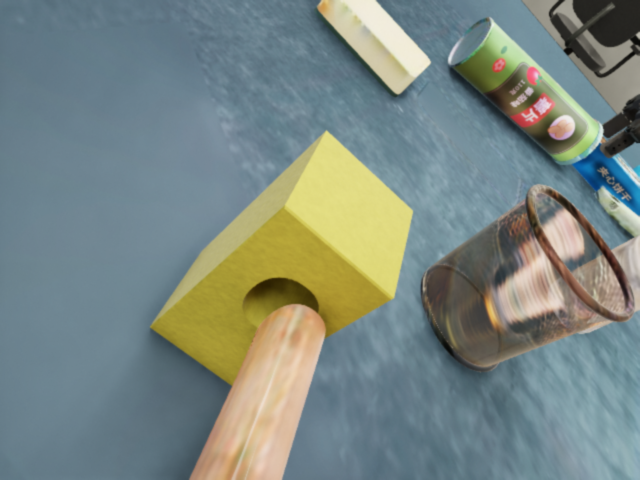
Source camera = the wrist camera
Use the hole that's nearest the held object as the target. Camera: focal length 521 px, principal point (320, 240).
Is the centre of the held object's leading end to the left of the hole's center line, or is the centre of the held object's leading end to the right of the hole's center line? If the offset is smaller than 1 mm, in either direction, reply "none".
right

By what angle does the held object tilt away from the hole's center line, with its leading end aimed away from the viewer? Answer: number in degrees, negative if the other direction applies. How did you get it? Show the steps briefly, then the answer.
If it were straight, the held object would be seen about 52° from end-on
It's seen about 39° from end-on
Its rear end leans 52 - 39 = 13° toward the viewer, so its leading end points away from the viewer
Answer: +13

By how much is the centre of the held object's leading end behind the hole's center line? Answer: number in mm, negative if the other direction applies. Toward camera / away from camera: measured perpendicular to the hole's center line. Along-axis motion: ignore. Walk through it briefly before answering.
Leading end at (290, 331), hole at (279, 308)
Gap along the axis ≈ 4.3 mm
Pushed straight in, it lands at (294, 323)
Its miss has a component of 8.2 px away from the viewer
Scale that way ≈ 1.78 px/mm
Offset = 8.2 / 1.78 = 4.6 mm
Answer: +4.6

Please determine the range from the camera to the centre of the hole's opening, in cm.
19.0 cm

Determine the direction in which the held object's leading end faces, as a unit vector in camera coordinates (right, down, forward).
[0.17, -0.45, 0.88]

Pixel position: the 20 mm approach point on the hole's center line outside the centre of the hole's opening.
(260, 350)
